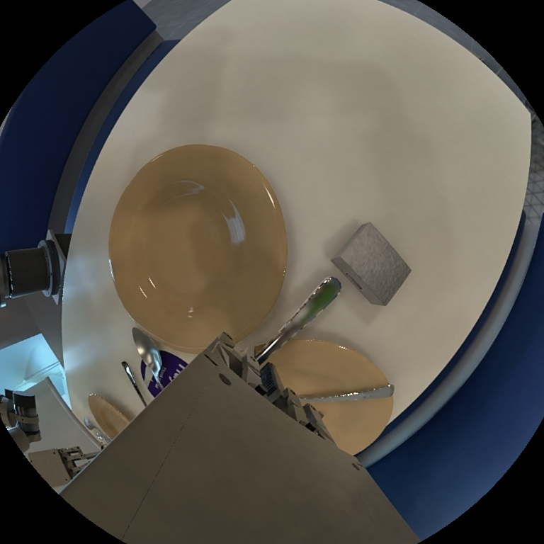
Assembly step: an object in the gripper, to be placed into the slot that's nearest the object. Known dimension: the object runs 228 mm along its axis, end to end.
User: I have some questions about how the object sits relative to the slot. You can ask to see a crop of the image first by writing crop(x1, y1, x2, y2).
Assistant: crop(270, 210, 390, 330)
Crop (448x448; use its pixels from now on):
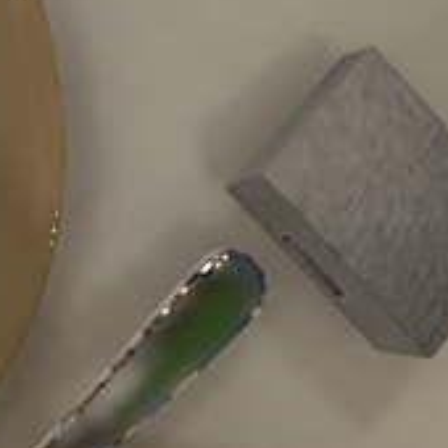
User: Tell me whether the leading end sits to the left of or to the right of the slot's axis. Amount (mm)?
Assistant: 11.4 mm left
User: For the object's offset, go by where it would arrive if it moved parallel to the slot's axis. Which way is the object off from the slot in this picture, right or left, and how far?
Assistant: Left, 11.4 mm
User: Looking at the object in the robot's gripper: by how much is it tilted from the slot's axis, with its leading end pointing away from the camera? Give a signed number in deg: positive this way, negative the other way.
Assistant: 1
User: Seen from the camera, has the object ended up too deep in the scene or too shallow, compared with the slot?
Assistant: Too deep
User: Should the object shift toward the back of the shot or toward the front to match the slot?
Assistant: Toward the front
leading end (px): [253, 262]
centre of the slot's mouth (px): [313, 266]
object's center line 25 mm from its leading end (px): [180, 339]
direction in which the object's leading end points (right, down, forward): [0.71, -0.70, 0.07]
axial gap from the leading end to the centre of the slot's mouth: 8.1 mm
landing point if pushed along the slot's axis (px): [274, 237]
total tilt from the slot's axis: 1 degree
